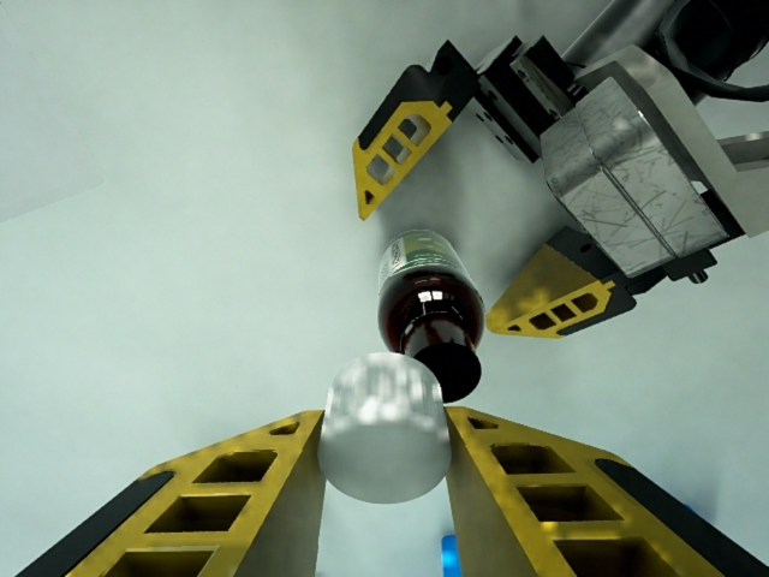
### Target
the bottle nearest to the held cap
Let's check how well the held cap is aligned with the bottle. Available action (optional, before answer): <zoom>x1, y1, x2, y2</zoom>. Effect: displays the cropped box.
<zoom>180, 170, 520, 510</zoom>
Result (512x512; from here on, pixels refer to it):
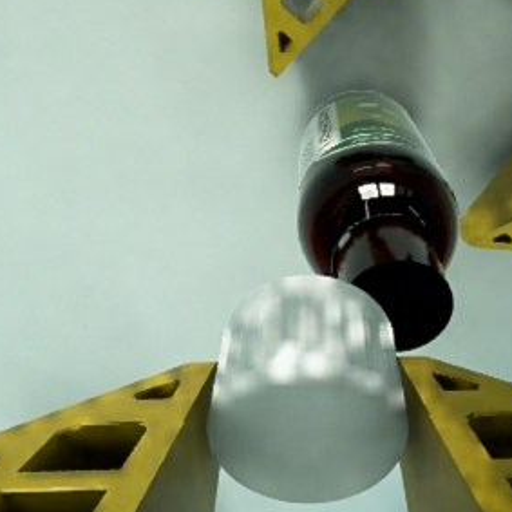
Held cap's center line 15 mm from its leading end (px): [307, 414]
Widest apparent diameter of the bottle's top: 113 px
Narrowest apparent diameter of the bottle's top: 91 px
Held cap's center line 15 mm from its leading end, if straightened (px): [307, 412]
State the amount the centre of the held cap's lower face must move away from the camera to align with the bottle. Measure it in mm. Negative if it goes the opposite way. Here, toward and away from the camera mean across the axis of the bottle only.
13.8
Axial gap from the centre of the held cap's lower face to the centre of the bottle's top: 25.4 mm
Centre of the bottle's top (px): [397, 308]
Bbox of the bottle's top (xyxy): [341, 259, 453, 352]
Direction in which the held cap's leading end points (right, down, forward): [0.01, -0.42, 0.91]
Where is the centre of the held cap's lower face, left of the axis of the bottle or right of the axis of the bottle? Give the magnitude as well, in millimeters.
Left, 18.5 mm
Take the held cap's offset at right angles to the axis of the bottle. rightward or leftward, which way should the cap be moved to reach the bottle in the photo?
rightward
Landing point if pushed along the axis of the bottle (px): [308, 266]
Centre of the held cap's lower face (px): [308, 344]
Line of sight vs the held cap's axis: 42°
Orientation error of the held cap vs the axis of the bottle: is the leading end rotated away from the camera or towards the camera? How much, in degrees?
Towards, 2°
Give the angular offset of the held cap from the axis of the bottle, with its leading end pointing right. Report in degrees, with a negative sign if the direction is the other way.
0
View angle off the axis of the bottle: 38°
